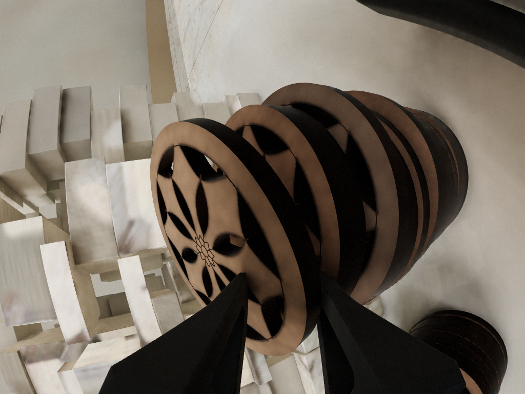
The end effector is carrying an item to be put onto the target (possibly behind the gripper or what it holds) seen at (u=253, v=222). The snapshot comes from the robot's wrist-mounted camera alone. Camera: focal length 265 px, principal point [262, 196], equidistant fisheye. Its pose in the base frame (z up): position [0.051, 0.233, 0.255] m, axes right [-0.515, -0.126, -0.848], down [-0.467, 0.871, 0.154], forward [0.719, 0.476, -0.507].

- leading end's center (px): [219, 243]
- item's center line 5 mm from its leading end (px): [211, 247]
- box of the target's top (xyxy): [211, 104, 338, 330]
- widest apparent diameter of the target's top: 229 px
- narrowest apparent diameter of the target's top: 120 px
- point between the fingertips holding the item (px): [281, 282]
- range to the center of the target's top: 15.8 cm
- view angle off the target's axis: 62 degrees
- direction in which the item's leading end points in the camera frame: [0.72, -0.32, 0.62]
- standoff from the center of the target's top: 25.0 mm
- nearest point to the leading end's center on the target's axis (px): [215, 230]
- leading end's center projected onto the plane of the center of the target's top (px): [258, 234]
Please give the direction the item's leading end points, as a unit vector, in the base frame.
[0.23, -0.08, -0.97]
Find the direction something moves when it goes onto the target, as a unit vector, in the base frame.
[0.00, 0.00, -1.00]
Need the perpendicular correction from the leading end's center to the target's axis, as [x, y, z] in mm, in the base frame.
[6.0, -4.8, 0.0]
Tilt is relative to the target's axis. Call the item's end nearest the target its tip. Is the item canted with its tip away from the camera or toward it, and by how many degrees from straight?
Tip away from the camera, 7°
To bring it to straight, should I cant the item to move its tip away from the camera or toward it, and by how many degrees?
Tip toward the camera, 7°
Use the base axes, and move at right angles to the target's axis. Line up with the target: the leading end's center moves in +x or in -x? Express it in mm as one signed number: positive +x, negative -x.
6.0
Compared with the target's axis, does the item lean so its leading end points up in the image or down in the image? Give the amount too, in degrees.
up, 12 degrees
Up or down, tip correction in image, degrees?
Down 12°
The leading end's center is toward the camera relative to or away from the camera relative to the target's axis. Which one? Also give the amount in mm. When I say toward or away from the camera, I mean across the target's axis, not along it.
toward, 1.4 mm
